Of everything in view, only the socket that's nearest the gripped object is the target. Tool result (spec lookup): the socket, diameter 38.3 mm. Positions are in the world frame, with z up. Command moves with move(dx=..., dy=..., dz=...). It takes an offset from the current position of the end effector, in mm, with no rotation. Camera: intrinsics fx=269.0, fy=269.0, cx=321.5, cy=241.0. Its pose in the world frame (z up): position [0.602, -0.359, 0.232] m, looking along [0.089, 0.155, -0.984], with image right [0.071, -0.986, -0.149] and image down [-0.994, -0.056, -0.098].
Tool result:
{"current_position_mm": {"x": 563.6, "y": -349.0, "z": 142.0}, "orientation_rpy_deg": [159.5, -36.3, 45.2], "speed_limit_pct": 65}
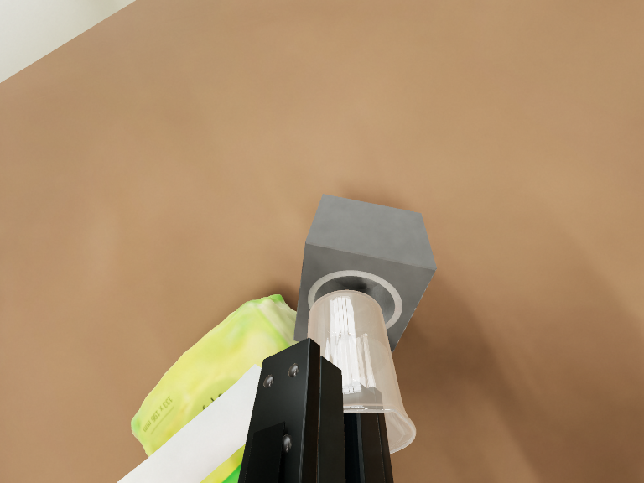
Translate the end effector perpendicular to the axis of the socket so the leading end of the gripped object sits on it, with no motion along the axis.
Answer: move(dx=0.5, dy=-3.9, dz=0.4)
